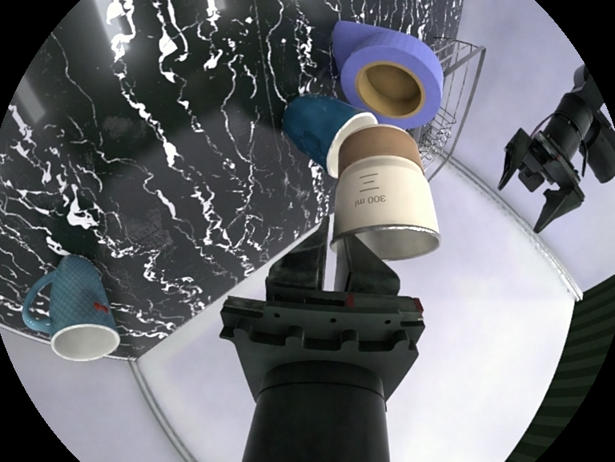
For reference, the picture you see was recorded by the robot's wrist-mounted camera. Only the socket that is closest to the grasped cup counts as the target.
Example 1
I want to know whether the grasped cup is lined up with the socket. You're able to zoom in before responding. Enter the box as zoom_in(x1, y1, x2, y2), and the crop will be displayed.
zoom_in(220, 0, 520, 300)
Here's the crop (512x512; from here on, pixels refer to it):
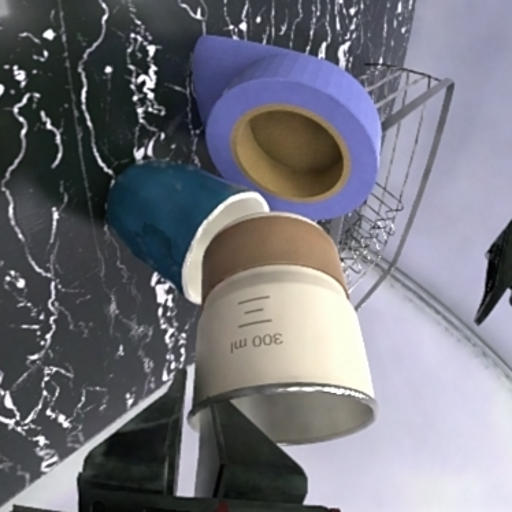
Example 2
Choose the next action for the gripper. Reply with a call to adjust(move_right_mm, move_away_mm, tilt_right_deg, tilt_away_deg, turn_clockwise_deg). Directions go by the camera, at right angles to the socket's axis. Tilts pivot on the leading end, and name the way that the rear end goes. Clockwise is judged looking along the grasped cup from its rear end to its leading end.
adjust(-9.4, 3.9, -21, 7, 0)
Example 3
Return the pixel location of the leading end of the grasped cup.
(269, 256)
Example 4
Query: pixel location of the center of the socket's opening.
(289, 156)
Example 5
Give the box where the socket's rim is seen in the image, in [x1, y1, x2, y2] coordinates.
[236, 110, 343, 197]
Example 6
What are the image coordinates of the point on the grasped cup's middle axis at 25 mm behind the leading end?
(274, 297)
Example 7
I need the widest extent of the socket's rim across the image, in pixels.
111 px
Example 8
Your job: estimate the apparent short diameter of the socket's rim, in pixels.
82 px
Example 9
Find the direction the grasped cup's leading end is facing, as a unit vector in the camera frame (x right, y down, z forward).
[0.07, -0.94, 0.34]
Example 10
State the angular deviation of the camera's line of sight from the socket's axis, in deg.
37 degrees
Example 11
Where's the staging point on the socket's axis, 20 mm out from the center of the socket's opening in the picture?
(282, 174)
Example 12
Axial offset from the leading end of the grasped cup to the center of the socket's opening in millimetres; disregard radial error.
89.0 mm
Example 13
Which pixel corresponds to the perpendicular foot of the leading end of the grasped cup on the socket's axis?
(250, 253)
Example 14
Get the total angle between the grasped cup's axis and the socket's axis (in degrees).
22 degrees
